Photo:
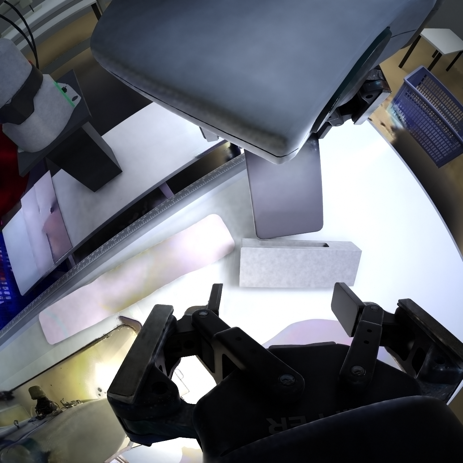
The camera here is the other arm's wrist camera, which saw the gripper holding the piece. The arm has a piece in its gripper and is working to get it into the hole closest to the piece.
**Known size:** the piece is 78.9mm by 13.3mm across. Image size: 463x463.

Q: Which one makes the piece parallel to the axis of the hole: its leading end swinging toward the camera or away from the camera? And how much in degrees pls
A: toward, 7°
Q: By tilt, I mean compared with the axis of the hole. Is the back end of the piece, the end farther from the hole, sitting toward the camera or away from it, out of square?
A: Toward the camera
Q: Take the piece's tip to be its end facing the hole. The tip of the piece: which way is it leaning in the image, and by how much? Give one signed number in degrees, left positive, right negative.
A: -9°
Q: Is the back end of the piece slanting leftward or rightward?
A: It slants leftward.
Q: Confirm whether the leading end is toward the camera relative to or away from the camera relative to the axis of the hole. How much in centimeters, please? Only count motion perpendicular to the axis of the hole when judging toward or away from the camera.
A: Unclear from this view: somewhere between 0.90 cm away and 2.30 cm away. I'd look again from closer, or from another side.
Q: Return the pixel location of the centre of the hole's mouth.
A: [294, 244]
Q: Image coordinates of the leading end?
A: [290, 233]
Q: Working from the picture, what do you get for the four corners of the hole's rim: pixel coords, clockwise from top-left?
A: [258, 240], [325, 242], [329, 247], [259, 245]
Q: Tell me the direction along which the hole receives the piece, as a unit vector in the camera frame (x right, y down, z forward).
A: [-0.02, 0.95, 0.31]
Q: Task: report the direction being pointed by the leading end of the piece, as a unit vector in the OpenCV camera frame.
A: [0.15, 0.92, 0.37]
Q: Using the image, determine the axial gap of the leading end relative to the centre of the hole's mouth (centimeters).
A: 0.68 cm
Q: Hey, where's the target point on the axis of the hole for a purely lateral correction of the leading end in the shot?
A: [295, 238]
